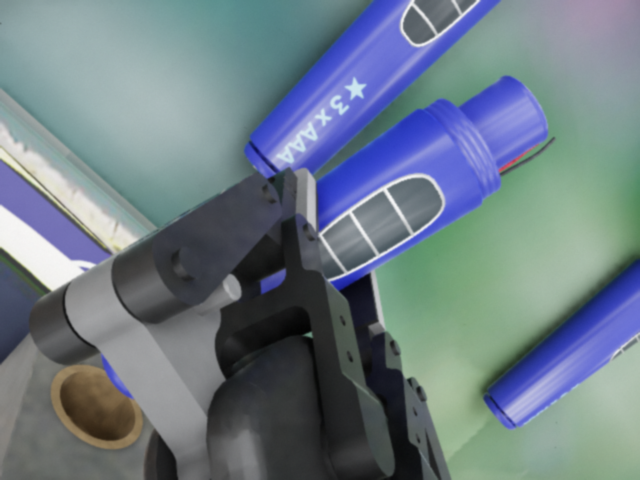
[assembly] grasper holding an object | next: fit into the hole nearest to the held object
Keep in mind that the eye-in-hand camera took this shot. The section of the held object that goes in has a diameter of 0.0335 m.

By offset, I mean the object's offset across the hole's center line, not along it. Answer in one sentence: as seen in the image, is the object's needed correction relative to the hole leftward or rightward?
Its needed correction is rightward.

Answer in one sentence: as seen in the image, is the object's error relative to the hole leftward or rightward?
Its error is leftward.

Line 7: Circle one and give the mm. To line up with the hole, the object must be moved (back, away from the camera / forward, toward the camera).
Back, away from the camera, 15.2 mm

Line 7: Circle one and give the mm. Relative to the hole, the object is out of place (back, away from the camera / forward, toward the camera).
Forward, toward the camera, 15.2 mm

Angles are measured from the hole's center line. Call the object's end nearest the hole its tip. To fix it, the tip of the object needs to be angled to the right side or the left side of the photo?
It needs to be angled to the right side.

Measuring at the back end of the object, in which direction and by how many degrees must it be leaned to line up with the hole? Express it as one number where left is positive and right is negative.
+12°

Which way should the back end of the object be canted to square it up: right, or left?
It should be canted left.
